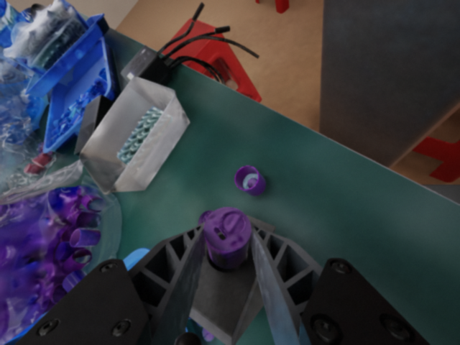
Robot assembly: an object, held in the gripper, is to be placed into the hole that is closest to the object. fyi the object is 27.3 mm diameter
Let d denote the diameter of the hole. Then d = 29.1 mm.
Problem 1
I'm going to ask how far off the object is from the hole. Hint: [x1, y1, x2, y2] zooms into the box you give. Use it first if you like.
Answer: [170, 190, 290, 310]
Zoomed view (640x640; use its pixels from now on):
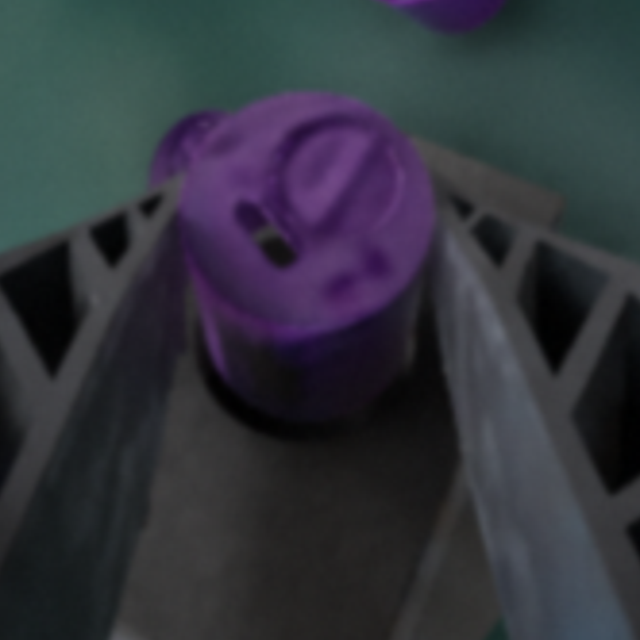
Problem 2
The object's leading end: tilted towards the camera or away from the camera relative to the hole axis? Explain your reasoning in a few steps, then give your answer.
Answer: If it were straight, the object would be seen about 32° from end-on
It's seen about 21° from end-on
Its tail end leans 32 - 21 = 11° towards the camera, so its leading end points away from the camera
Final answer: away
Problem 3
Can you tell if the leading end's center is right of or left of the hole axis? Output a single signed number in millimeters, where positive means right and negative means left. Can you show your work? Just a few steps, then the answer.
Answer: Leading end at (309, 307), hole at (304, 327)
Gap along the axis ≈ 4.0 mm
Pushed straight in, it lands at (309, 324)
Its miss has a component of 5.2 px right
Scale that way ≈ 7.54 px/mm
Offset = 5.2 / 7.54 = 0.7 mm
Final answer: 0.7
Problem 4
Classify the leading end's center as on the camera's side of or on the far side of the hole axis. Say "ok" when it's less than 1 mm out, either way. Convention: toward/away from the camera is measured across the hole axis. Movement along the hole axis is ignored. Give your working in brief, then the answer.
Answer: Leading end at (309, 307), hole at (304, 327)
Gap along the axis ≈ 4.0 mm
Pushed straight in, it lands at (309, 324)
Its miss has a component of 2.4 px away from the camera
Scale that way ≈ 7.06 px/mm
Offset = 2.4 / 7.06 = 0.3 mm
Final answer: ok
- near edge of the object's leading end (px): (311, 422)
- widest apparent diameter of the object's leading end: 214 px
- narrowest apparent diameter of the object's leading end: 209 px
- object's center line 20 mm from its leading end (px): (307, 240)
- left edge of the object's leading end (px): (203, 310)
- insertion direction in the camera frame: [0.00, 0.82, 0.57]
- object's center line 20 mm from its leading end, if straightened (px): (307, 210)
